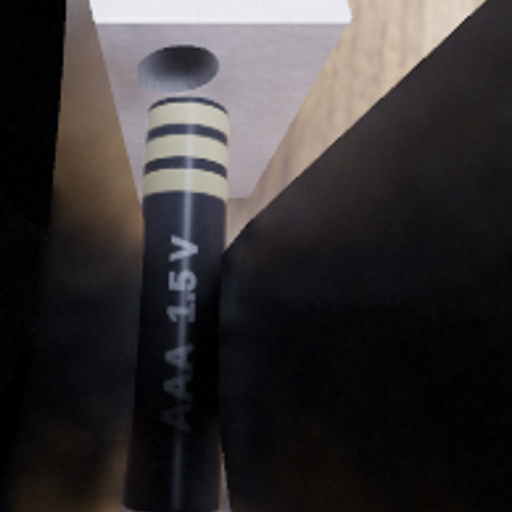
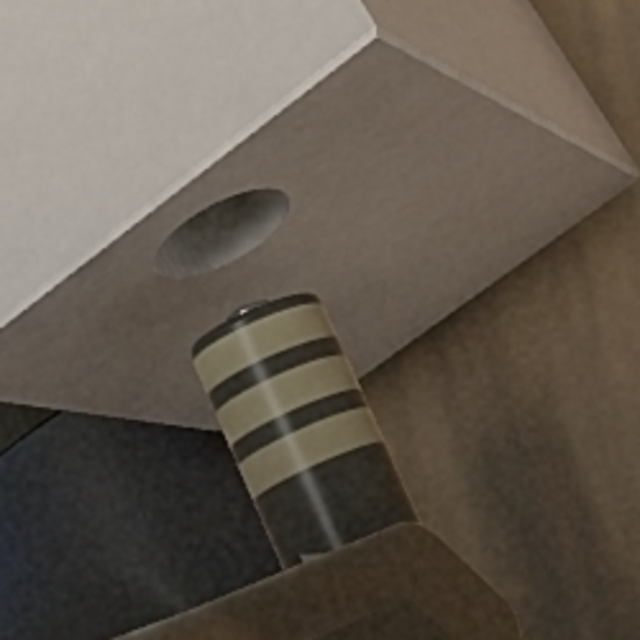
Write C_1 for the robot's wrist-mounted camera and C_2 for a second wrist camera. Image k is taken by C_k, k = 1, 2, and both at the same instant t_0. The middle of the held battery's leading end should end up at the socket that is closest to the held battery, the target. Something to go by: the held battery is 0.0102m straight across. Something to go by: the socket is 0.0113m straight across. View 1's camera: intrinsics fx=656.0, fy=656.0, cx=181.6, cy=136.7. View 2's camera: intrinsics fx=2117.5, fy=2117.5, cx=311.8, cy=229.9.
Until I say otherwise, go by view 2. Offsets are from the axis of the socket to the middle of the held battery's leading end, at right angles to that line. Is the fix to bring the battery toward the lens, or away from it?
Away from the lens, 3.1 mm.
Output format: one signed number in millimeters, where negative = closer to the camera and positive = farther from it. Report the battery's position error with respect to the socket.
-3.1
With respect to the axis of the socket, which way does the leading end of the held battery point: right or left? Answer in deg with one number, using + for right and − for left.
+5
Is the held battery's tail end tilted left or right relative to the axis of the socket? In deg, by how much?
left, 5°
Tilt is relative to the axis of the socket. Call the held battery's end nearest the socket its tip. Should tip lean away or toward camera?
away
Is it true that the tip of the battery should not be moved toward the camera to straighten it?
Yes
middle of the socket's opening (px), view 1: [177, 70]
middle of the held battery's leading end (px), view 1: [188, 104]
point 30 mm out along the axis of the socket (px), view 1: [205, 289]
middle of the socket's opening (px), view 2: [222, 234]
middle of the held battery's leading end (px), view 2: [247, 309]
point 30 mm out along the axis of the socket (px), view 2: [414, 582]
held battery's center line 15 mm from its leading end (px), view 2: [331, 500]
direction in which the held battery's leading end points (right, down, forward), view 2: [-0.40, -0.89, 0.22]
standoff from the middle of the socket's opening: 7.4 mm
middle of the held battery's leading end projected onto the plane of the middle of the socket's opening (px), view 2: [202, 226]
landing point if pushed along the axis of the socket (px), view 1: [182, 56]
